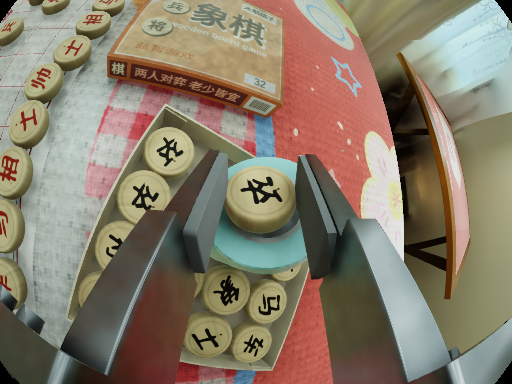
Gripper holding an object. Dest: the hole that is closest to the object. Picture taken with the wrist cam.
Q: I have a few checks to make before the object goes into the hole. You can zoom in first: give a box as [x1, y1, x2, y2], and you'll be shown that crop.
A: [200, 120, 340, 260]
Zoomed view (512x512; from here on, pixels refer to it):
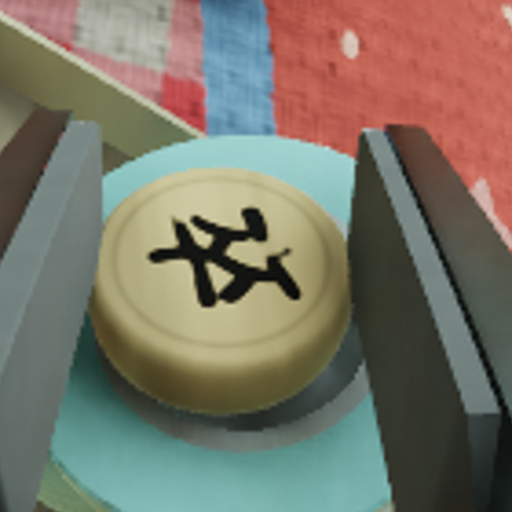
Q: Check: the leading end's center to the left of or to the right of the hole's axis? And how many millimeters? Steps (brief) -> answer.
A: Leading end at (218, 314), hole at (243, 308)
Gap along the axis ≈ 1.5 mm
Pushed straight in, it lands at (218, 321)
Its miss has a component of 24.9 px to the left
Scale that way ≈ 8.63 px/mm
Offset = 24.9 / 8.63 = 2.9 mm
Answer: 2.9 mm left
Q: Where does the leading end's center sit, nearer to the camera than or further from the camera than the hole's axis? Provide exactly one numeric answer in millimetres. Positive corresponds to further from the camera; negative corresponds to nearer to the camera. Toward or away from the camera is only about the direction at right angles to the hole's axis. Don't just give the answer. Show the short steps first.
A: Leading end at (218, 314), hole at (243, 308)
Gap along the axis ≈ 1.5 mm
Pushed straight in, it lands at (218, 321)
Its miss has a component of 12.0 px nearer to the camera
Scale that way ≈ 7.48 px/mm
Offset = 12.0 / 7.48 = 1.6 mm
Answer: -1.6
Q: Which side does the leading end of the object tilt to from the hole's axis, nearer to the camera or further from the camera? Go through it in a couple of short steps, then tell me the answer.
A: If it were straight, the object would be seen about 30° from end-on
It's seen about 35° from end-on
Its back end leans 35 - 30 = 5° further from the camera, so its leading end points nearer to the camera
Answer: Nearer
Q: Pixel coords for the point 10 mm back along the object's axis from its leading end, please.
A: (222, 259)
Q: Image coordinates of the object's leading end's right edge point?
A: (335, 314)
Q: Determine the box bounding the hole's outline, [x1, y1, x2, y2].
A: [113, 204, 373, 430]
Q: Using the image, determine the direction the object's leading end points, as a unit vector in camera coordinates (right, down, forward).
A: [-0.02, 0.63, 0.78]
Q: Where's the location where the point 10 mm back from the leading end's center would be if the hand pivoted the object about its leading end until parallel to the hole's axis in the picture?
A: (214, 266)
